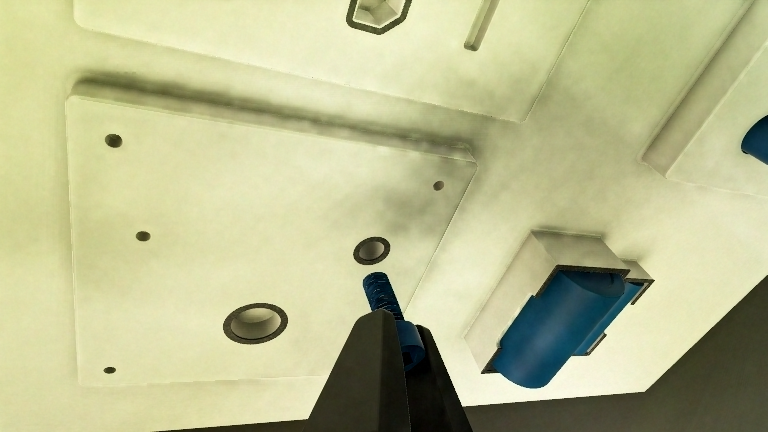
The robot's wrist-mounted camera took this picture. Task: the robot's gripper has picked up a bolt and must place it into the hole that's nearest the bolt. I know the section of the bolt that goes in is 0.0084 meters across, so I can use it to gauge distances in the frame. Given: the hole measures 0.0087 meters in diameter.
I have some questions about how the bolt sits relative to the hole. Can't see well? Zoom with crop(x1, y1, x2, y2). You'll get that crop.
crop(300, 220, 410, 330)
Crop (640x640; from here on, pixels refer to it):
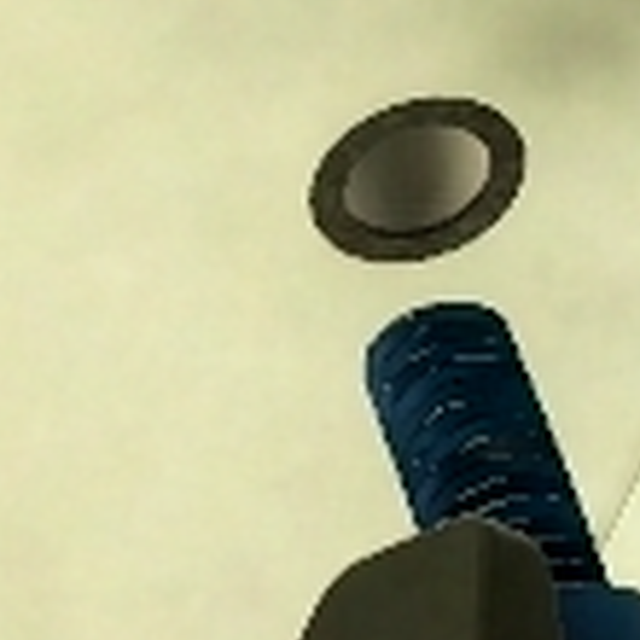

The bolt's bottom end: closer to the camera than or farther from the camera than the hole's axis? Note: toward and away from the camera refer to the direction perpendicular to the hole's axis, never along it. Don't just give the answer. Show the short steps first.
Leading end at [435, 349], hole at [418, 182]
Gap along the axis ≈ 15.9 mm
Pushed straight in, it lands at [364, 149]
Its miss has a component of 49.7 px closer to the camera
Scale that way ≈ 12.3 px/mm
Offset = 49.7 / 12.3 = 4.0 mm
Answer: closer

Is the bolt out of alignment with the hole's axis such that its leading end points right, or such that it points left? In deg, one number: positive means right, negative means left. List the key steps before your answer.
Leading end at [435, 349]
10 mm back along its center line: [486, 493]
If it were straight, that would be at [485, 492]
The difference has a component of 0.6 px right
At about 20.01 px/mm, that's 0.6 / 20.01 = 0.0 mm
Its rear end leans asin(0.0 / 10) = 0° that way
Answer: 0

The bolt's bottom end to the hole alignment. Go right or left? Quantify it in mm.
right, 2.3 mm

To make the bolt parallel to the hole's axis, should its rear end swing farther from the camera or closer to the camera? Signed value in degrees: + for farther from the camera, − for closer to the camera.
-1
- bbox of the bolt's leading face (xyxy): [359, 293, 509, 403]
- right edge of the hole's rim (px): [490, 156]
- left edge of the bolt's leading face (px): [360, 377]
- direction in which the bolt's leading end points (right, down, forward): [-0.27, -0.62, 0.73]
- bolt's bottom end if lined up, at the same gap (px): [492, 381]
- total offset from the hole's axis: 4.6 mm
